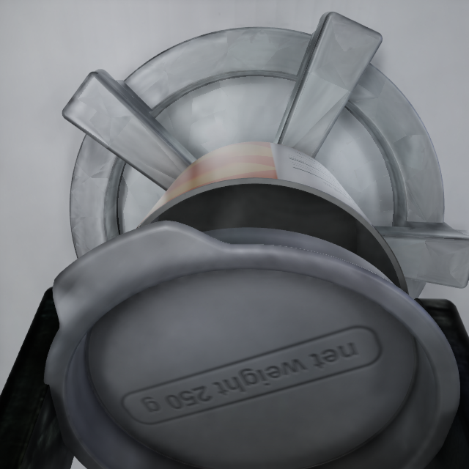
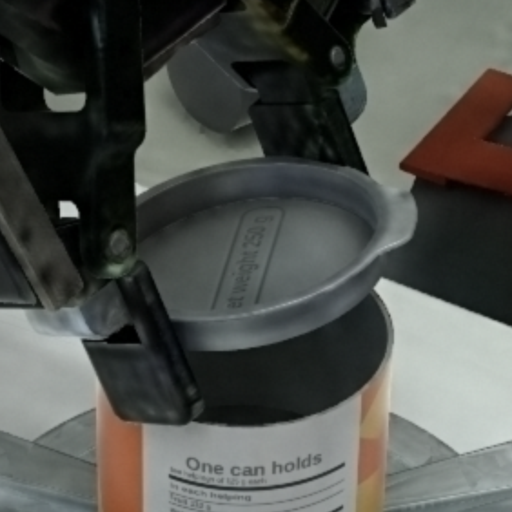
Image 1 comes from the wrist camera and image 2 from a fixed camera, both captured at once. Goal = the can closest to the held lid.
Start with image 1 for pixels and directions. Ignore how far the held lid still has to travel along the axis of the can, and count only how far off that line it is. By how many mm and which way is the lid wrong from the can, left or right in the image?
1.0 mm left
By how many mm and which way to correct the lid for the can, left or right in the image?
1.0 mm right
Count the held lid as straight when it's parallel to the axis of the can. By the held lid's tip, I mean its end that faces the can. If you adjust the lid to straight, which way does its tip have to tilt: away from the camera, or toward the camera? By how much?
Away from the camera, 12.8 degrees
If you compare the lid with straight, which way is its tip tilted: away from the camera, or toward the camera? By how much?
Toward the camera, 12.8 degrees
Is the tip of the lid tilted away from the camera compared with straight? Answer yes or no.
no
